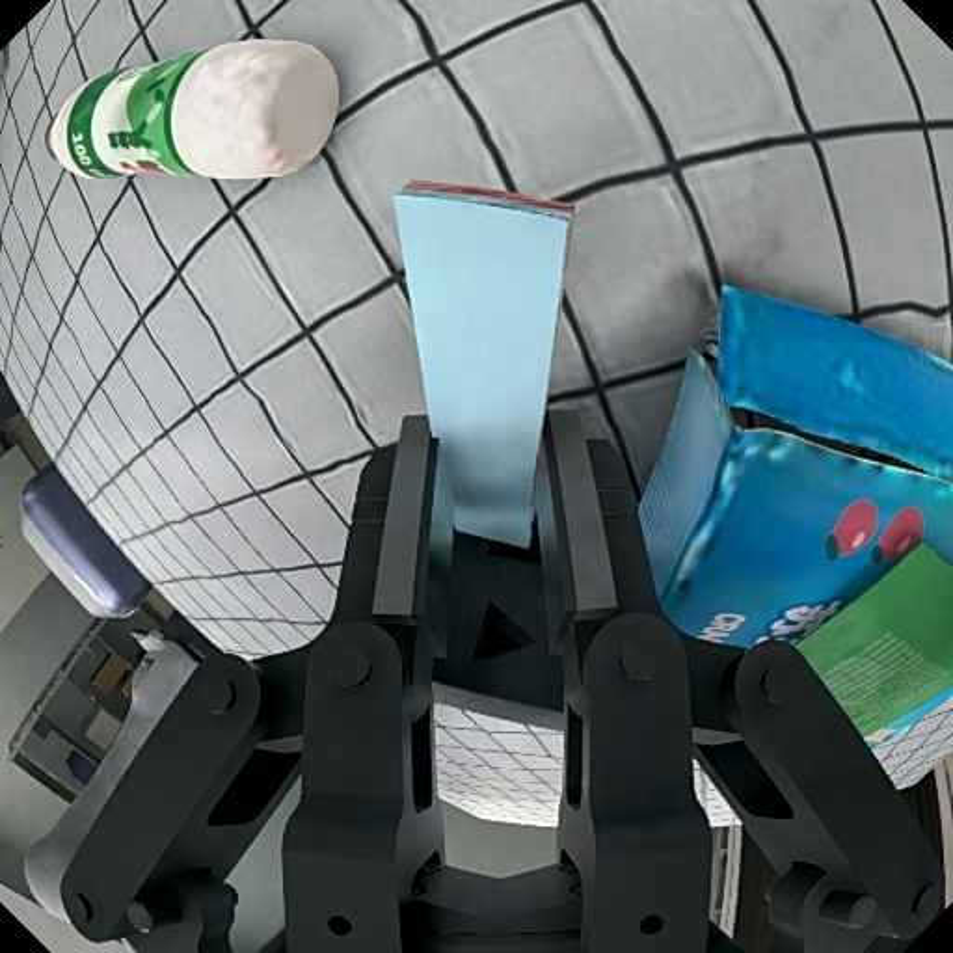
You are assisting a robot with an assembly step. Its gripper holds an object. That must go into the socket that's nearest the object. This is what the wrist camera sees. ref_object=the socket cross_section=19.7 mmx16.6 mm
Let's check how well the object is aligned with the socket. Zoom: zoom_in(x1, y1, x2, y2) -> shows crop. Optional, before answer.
zoom_in(190, 160, 680, 650)
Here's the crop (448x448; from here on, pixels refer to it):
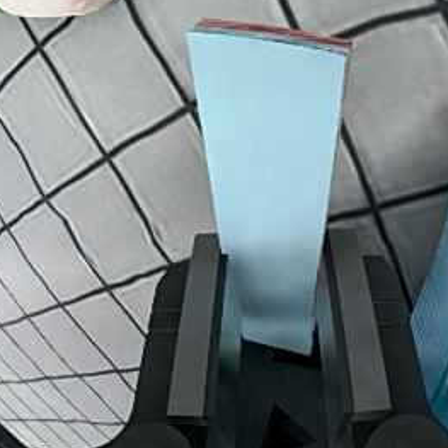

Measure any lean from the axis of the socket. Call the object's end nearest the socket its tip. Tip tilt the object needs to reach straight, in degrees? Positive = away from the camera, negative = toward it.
-12°

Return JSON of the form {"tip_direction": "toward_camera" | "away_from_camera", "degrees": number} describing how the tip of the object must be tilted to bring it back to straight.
{"tip_direction": "toward_camera", "degrees": 12}

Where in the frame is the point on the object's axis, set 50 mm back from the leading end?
(277, 190)

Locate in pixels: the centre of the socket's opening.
(307, 338)

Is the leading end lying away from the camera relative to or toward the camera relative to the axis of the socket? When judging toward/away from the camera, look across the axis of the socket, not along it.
Away

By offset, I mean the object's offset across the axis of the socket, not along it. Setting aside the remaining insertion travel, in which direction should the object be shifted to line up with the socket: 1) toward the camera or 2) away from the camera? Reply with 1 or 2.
1

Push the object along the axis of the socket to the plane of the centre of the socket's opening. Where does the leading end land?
(282, 326)

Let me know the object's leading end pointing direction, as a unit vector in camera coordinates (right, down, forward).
[0.06, 0.44, 0.89]

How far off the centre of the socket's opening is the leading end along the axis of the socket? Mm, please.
3.6 mm

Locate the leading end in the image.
(282, 319)

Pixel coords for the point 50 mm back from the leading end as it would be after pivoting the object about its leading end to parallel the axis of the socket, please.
(279, 147)

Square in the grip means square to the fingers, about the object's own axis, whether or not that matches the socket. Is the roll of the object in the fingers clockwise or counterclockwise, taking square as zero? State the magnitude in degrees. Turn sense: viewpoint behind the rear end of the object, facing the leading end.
Clockwise, 17 degrees
